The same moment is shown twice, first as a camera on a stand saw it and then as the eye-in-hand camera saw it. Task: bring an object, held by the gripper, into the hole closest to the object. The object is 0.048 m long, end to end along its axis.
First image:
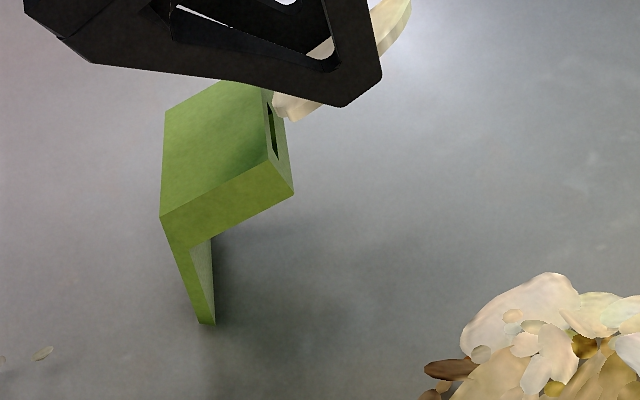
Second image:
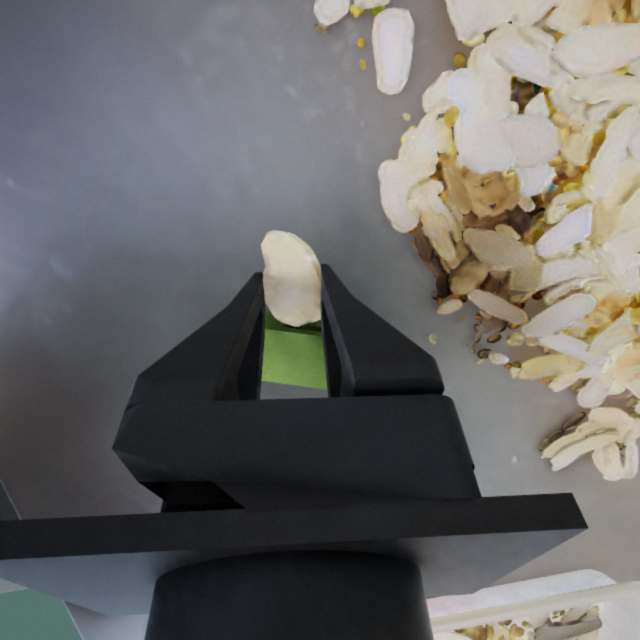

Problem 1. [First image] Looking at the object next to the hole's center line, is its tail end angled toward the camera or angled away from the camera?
away

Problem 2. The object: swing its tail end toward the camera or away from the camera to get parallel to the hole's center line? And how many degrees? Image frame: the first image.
3.8 deg toward

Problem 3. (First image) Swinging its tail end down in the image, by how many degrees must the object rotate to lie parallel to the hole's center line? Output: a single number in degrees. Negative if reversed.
+10.6

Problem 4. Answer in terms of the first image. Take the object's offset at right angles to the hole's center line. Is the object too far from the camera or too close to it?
Too far from the camera, by 4.2 mm.

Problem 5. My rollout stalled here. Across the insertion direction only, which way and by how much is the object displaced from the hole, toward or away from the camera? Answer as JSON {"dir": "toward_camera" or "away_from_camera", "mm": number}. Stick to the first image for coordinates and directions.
{"dir": "away_from_camera", "mm": 4.2}

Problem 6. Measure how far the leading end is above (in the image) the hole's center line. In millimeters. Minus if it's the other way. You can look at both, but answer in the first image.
+4.2

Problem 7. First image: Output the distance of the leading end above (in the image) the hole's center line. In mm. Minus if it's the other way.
+4.2
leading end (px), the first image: (274, 110)
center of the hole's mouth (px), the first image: (272, 129)
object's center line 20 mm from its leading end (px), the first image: (330, 64)
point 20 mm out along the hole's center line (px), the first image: (336, 94)
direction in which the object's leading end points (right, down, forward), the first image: [-0.78, 0.61, 0.17]
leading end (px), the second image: (300, 325)
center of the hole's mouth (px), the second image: (313, 328)
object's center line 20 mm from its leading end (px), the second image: (293, 290)
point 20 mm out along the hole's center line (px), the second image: (316, 290)
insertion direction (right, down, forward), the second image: [-0.06, 0.78, 0.63]
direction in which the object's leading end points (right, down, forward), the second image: [0.10, 0.70, 0.70]
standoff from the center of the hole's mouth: 2.0 mm
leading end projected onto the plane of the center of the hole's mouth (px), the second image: (299, 329)
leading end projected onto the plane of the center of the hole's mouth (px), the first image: (268, 114)

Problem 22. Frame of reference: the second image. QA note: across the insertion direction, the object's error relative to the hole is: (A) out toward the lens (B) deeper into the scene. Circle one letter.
A

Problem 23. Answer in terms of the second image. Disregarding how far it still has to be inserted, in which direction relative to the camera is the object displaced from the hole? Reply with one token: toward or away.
toward
